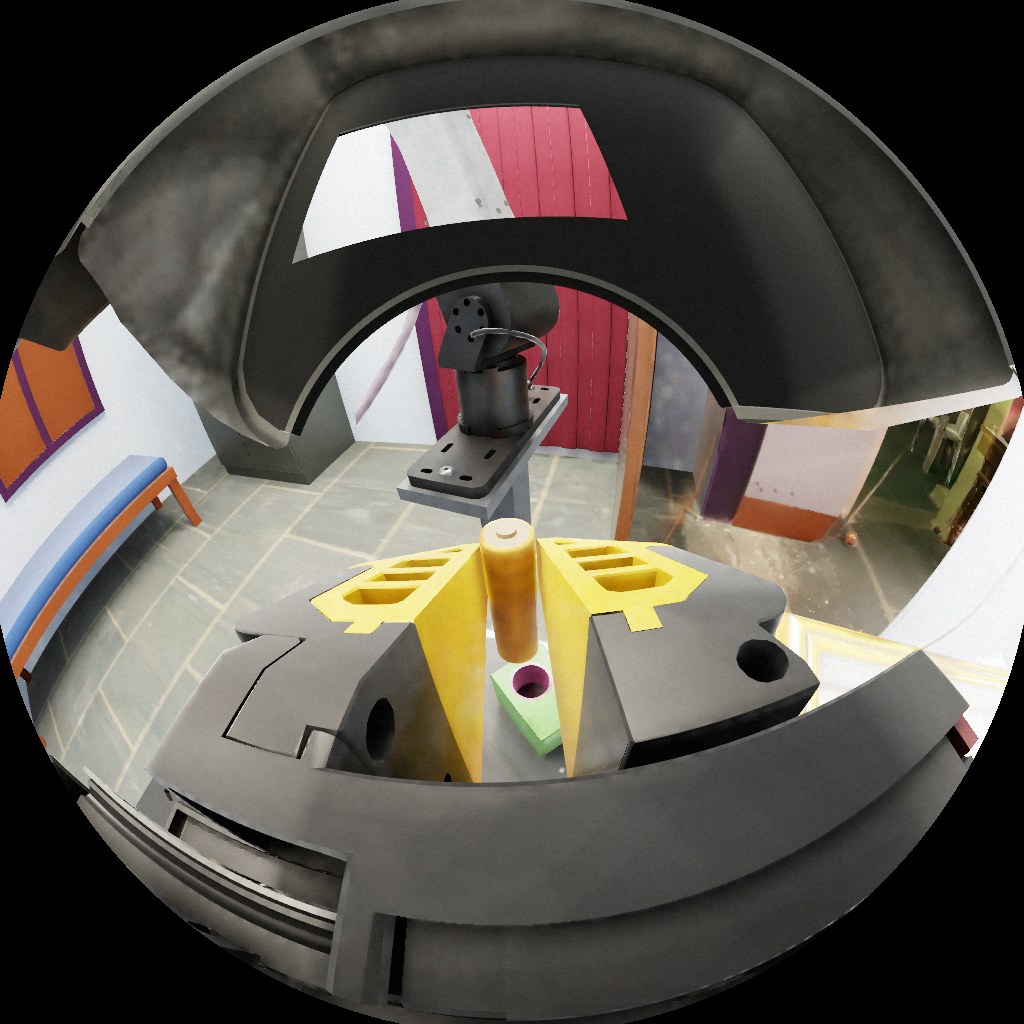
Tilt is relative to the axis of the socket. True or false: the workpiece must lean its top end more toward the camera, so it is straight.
True
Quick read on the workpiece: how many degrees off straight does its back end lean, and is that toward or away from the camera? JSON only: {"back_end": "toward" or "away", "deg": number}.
{"back_end": "away", "deg": 7}
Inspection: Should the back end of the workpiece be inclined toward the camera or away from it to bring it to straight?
The back end should be inclined 7° toward the camera.
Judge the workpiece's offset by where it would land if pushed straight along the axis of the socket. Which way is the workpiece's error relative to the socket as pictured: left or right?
Left
